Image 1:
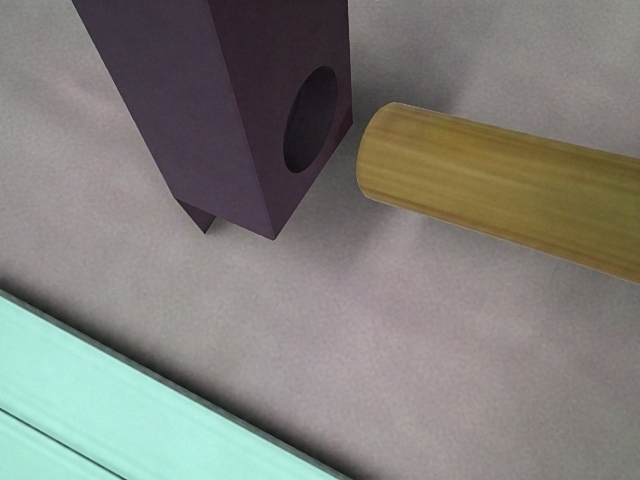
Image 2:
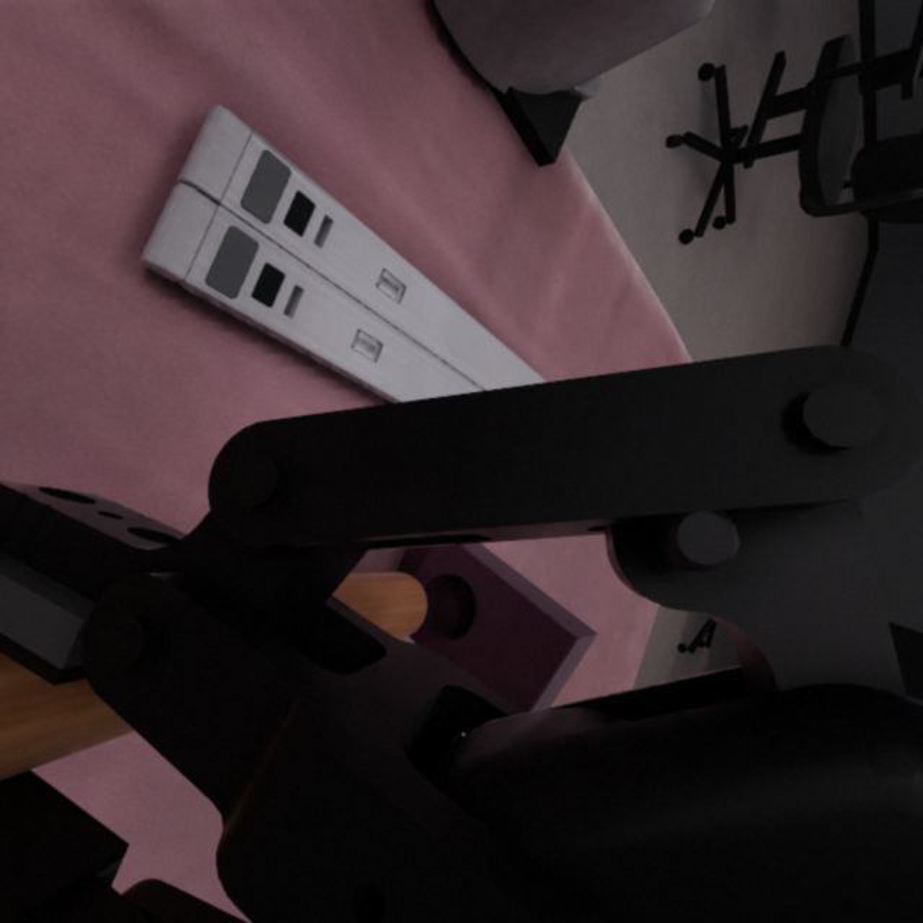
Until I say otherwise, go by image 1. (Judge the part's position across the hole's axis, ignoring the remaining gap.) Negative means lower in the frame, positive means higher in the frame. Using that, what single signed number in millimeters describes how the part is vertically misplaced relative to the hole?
-1 mm
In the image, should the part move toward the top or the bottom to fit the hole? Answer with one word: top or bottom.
top
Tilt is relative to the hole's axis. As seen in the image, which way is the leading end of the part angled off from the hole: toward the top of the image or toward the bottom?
bottom
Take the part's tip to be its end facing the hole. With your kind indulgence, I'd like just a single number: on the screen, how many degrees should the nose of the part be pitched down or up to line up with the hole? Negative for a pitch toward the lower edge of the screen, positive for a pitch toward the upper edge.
+3.6°
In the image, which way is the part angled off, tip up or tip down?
Tip down
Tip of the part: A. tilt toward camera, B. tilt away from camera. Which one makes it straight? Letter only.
A
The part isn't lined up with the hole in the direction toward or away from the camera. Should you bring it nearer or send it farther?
Nearer
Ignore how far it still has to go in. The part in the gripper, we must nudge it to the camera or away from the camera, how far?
To the camera, 15 mm.
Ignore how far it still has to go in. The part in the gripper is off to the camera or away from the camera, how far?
Away from the camera, 15 mm.
